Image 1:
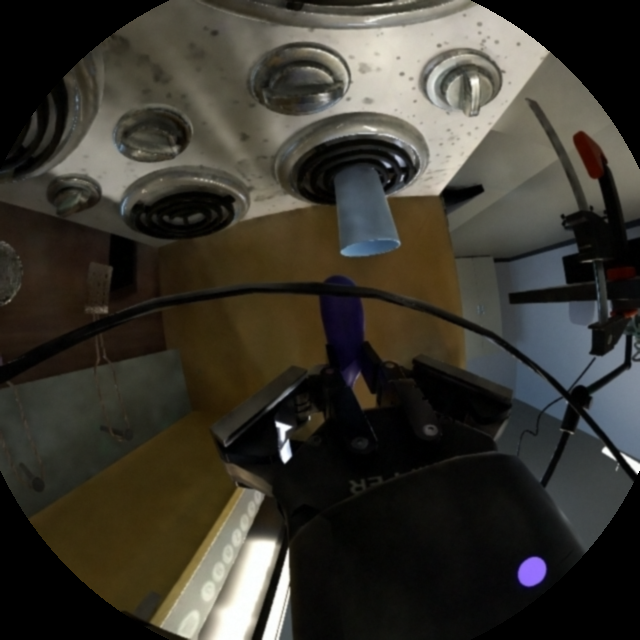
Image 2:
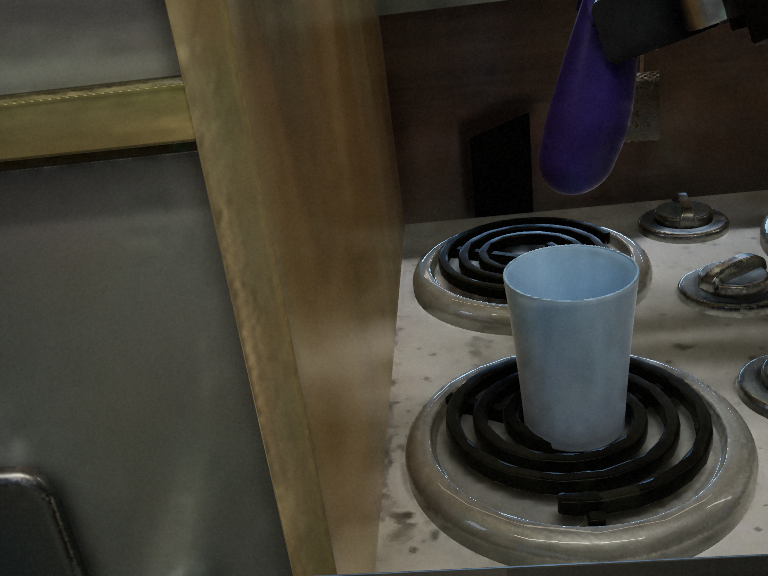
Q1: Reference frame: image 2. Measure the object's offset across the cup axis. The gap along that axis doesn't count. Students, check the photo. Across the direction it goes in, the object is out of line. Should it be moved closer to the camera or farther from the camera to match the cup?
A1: Closer
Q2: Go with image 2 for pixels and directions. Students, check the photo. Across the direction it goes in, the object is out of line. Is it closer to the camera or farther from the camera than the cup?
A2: Farther
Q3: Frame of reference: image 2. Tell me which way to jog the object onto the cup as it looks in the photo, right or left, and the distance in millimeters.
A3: Right, 1 millimeter
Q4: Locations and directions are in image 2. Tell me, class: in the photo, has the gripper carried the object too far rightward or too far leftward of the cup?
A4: It has carried it too far leftward.
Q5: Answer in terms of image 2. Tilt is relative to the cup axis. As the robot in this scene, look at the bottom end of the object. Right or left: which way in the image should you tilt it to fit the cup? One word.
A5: right
